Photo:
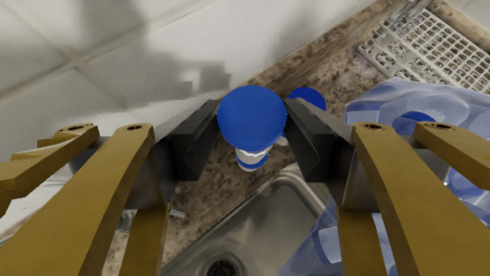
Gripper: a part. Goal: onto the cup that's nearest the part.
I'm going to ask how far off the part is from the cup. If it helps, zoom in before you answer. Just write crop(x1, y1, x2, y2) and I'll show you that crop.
crop(190, 50, 340, 200)
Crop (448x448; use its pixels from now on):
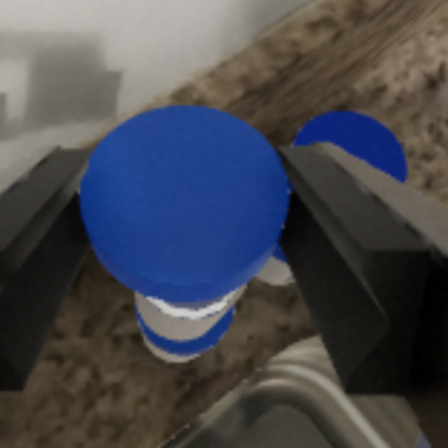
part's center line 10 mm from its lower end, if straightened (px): (187, 191)
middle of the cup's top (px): (190, 261)

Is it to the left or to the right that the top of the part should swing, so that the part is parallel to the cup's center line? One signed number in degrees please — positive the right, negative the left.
5.5

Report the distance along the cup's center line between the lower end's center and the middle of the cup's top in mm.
Can't tell exactly from this far: roughly 68 to 90 mm. A closer look would settle it.

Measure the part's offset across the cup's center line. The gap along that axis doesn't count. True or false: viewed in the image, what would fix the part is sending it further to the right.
True

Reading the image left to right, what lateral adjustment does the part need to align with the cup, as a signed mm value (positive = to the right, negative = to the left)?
+5.5 mm
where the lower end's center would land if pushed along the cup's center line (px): (166, 291)

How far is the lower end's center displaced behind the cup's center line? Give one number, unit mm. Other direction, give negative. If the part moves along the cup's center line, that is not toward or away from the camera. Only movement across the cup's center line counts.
-13.1

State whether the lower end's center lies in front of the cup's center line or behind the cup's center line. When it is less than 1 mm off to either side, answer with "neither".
in front
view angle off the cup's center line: 19.2°
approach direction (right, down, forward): [-0.05, 0.31, 0.95]
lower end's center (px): (183, 210)
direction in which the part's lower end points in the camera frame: [0.03, 0.40, 0.92]
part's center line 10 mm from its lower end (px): (183, 188)
